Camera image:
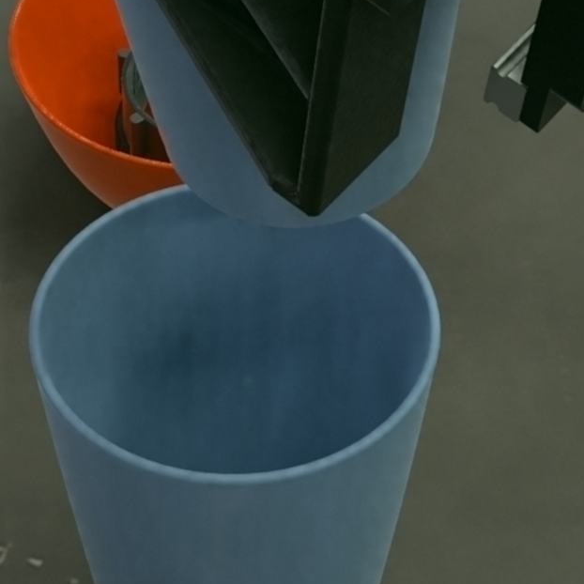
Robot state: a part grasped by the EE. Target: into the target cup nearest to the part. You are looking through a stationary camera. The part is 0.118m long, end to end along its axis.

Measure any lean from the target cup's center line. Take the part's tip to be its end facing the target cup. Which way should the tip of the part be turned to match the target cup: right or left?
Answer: Left
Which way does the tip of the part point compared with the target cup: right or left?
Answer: Right
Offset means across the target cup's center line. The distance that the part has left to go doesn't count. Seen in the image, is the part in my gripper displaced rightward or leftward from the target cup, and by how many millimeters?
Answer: Rightward, 13.0 mm
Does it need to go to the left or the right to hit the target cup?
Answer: left
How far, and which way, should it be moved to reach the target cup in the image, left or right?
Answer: 13.0 mm left
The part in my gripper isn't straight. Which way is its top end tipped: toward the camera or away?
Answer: Toward the camera.
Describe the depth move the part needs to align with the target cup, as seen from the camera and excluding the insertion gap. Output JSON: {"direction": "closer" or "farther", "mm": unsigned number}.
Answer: {"direction": "closer", "mm": 19.1}
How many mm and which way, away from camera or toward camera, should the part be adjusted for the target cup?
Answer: 19.1 mm toward the camera.
